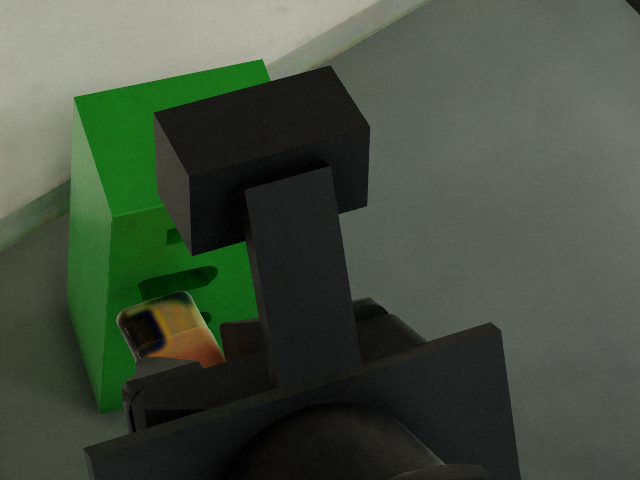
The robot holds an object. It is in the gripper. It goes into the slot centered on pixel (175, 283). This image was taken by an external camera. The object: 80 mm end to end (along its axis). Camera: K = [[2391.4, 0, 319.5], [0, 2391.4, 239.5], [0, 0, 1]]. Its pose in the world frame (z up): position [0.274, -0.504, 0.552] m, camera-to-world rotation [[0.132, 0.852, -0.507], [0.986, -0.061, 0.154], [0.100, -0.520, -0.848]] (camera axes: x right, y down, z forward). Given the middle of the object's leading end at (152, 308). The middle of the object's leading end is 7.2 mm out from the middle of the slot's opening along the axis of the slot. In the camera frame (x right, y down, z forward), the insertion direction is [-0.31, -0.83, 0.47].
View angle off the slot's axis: 61.7°
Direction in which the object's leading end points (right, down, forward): [-0.41, -0.70, 0.59]
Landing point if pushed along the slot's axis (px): (145, 286)
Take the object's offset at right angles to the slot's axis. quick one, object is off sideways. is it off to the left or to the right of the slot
to the left
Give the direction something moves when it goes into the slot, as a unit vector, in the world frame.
[-0.98, -0.18, 0.00]
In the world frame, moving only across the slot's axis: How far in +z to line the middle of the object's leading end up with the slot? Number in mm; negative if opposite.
-1.8
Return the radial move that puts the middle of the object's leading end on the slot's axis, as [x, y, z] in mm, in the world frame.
[-1.6, 8.8, -1.8]
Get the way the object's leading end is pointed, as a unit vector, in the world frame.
[-0.94, -0.28, -0.18]
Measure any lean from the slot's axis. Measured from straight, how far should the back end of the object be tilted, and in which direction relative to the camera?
8.9°, away from the camera
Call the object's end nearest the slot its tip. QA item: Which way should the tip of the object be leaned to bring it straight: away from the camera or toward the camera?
The tip should be leaned 8.9° toward the camera.
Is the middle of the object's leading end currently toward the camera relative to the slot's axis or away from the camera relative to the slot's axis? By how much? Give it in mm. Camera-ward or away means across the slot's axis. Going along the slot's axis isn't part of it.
3.6 mm toward
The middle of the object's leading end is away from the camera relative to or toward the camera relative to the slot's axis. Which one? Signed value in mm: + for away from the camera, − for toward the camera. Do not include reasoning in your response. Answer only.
-3.6
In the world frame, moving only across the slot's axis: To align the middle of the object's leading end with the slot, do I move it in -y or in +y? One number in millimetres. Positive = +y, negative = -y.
+8.8
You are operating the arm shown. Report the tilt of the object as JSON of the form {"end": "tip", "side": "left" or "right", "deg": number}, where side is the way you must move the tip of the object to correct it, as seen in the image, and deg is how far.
{"end": "tip", "side": "right", "deg": 7.7}
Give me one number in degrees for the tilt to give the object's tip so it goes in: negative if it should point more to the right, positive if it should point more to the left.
-7.7°
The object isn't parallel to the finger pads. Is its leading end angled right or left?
Left
